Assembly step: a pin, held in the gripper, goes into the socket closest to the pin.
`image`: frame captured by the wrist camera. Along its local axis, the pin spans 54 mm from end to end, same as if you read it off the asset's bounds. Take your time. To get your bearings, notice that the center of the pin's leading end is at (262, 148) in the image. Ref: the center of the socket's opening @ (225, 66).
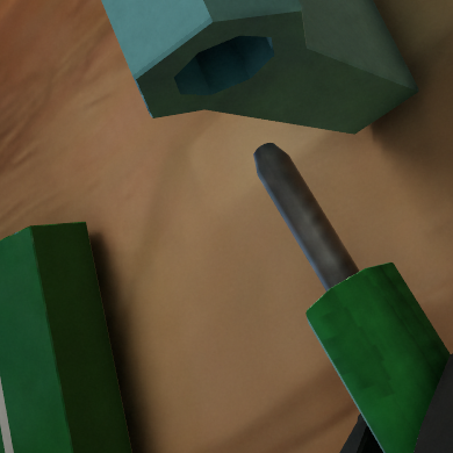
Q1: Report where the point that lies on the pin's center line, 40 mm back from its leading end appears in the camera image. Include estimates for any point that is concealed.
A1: (417, 403)

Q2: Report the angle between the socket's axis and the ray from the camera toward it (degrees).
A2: 65.0°

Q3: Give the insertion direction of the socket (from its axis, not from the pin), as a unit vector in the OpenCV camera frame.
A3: [-0.39, -0.83, 0.40]

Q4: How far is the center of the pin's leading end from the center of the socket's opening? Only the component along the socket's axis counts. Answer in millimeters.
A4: 9.0 mm

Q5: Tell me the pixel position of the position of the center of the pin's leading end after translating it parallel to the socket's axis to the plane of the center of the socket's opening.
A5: (238, 93)

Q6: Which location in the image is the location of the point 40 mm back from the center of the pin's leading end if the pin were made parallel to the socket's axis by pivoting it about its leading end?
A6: (385, 421)

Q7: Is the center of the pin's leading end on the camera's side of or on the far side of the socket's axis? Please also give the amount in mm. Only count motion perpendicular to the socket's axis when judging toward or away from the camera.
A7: Far side, 9.9 mm

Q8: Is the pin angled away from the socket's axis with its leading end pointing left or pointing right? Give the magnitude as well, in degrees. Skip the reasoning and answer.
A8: Left, 6.4°

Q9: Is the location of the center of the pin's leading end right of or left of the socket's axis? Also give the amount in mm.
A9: Right, 0.1 mm
